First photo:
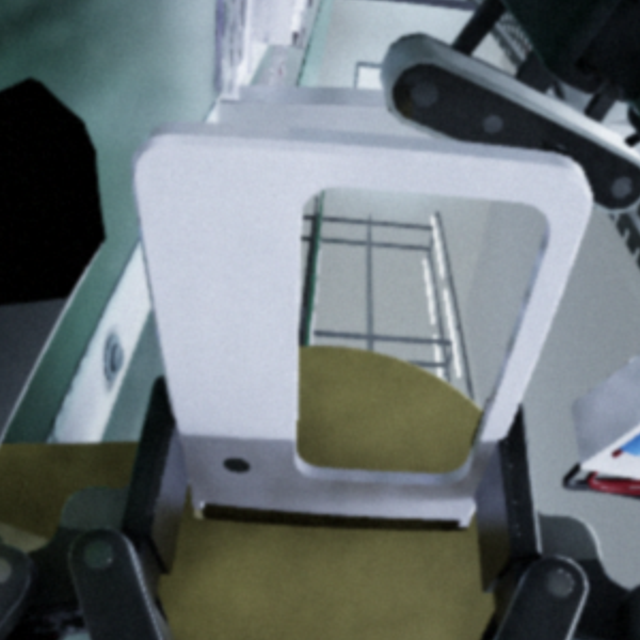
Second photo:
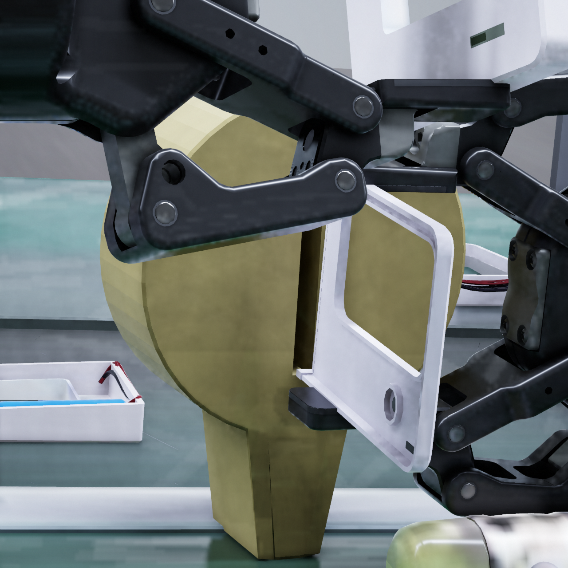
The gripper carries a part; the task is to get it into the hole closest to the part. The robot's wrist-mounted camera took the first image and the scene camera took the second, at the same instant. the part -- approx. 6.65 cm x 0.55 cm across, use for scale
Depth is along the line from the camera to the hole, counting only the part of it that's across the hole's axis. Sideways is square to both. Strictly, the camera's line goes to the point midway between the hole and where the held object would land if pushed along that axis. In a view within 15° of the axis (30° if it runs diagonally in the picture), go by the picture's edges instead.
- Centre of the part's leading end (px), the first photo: x=331, y=512
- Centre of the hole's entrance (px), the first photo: x=331, y=516
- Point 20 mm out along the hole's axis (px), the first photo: x=336, y=482
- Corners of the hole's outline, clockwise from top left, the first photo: x=196, y=494, x=465, y=507, x=467, y=530, x=193, y=517
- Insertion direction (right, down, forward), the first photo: [-0.11, 0.69, 0.72]
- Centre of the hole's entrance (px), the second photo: x=309, y=266
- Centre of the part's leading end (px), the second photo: x=314, y=268
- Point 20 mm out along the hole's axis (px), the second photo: x=337, y=281
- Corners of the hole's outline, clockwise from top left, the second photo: x=306, y=155, x=326, y=155, x=311, y=374, x=292, y=375
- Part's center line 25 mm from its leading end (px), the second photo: x=341, y=288
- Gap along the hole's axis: 3 mm
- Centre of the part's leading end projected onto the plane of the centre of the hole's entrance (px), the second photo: x=310, y=266
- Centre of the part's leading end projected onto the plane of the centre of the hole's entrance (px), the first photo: x=330, y=516
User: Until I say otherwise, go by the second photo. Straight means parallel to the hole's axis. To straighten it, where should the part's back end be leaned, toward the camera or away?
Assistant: It should be leaned away from the camera.
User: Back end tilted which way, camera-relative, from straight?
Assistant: Toward the camera.
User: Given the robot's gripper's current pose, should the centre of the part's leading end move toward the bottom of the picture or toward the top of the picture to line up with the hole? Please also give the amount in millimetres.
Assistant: 0 mm
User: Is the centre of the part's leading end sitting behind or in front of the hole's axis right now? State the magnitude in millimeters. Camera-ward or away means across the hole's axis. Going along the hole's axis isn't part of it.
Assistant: 0 mm
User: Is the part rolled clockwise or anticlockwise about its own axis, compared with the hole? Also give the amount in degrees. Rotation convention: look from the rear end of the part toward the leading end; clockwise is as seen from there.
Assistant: 1° clockwise
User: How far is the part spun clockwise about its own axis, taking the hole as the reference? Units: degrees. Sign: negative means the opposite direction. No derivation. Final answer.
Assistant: +1
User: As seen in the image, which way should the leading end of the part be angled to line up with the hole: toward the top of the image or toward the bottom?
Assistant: bottom
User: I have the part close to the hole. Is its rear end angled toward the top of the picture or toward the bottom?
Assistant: Bottom
